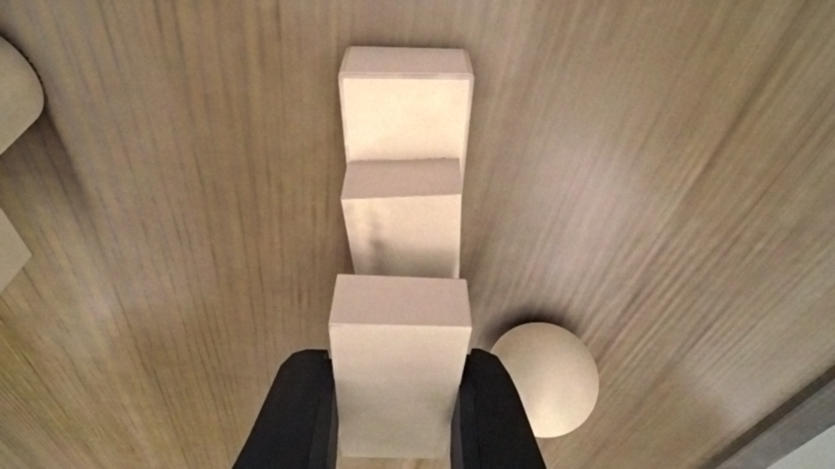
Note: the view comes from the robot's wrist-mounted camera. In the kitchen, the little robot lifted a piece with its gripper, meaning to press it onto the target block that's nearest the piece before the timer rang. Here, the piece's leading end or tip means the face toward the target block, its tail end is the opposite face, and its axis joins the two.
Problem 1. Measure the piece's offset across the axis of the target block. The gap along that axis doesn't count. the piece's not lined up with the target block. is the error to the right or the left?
to the left
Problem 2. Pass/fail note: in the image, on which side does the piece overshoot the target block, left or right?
Left
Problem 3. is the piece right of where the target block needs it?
no
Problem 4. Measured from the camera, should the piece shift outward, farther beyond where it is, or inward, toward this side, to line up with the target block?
Inward
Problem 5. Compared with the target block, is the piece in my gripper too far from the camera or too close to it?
It's too far from the camera.
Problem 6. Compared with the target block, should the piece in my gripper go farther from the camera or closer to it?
It should go closer to the camera.
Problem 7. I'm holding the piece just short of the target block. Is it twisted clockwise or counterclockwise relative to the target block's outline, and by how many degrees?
Clockwise, 6 degrees.
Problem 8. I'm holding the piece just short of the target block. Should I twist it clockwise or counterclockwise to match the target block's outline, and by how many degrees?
Counterclockwise, 6 degrees.
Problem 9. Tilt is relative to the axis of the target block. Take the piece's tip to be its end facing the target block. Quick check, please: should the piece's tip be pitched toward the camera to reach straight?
Yes
